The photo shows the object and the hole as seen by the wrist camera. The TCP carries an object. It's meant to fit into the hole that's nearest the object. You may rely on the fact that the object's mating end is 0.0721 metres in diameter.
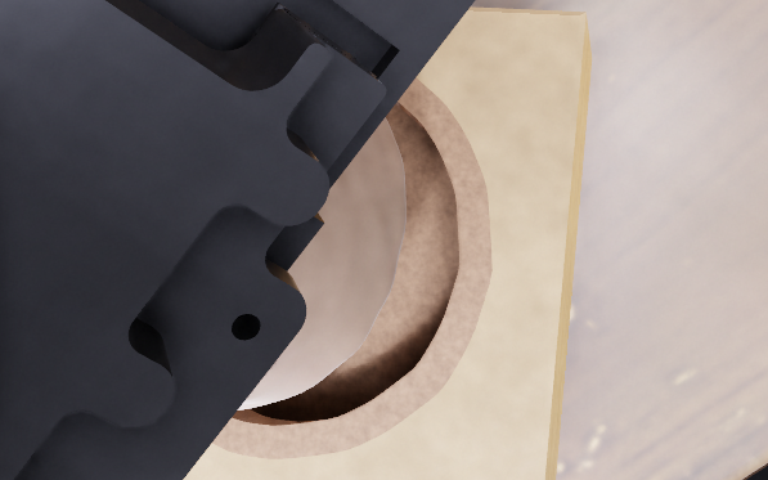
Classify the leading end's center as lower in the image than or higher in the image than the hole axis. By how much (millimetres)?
0 mm

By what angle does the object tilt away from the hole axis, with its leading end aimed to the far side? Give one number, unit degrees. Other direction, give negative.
-12

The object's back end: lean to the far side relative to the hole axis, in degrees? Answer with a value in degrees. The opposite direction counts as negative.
12

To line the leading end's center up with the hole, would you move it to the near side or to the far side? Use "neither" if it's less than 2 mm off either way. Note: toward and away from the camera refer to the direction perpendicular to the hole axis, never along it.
Near side

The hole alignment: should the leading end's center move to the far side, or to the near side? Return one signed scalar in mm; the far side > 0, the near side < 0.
-4

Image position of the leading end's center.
(241, 218)

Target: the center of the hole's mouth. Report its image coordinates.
(278, 234)

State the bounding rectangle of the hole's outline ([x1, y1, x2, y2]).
[117, 61, 459, 423]

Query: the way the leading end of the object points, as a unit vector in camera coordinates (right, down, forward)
[0.55, 0.29, 0.79]

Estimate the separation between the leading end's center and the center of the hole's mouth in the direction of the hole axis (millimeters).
12 mm

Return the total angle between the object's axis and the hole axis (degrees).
12°
